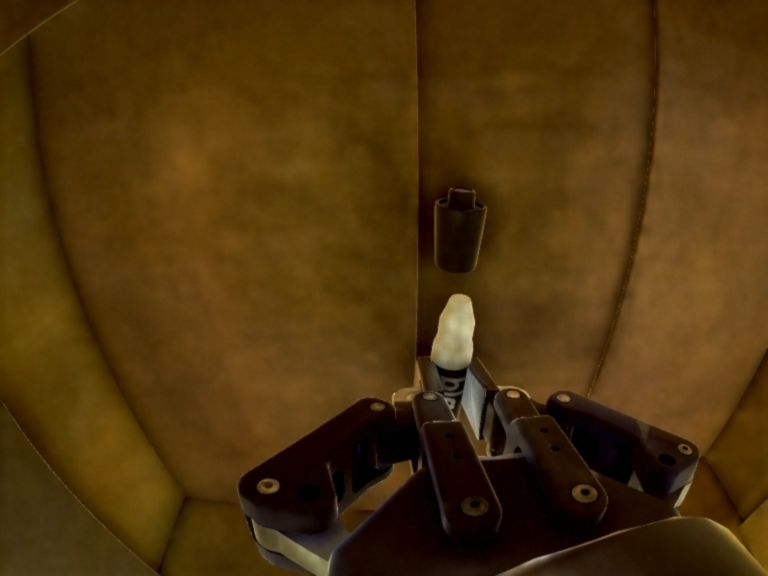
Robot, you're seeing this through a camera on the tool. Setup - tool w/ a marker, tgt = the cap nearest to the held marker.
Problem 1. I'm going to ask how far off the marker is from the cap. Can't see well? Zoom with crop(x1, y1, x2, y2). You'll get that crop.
crop(380, 210, 570, 400)
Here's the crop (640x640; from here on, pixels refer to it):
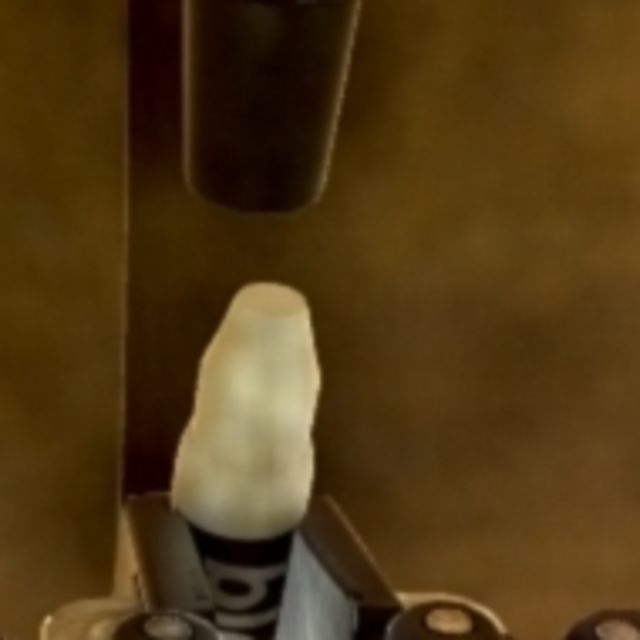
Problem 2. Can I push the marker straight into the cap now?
No. Move the marker 3.6 mm to the left and 1.6 mm nearer to the camera. Then push it straight in.
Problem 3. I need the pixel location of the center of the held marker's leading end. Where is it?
(272, 299)
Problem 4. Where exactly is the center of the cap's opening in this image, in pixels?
(253, 181)
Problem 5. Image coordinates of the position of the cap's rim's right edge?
(320, 190)
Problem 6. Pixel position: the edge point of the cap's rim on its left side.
(187, 174)
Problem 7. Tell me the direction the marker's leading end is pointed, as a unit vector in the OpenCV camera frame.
[0.04, -0.89, -0.46]
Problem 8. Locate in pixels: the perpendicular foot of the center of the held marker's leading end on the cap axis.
(240, 302)
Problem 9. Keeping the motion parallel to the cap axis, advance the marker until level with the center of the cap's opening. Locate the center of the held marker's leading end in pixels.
(287, 180)
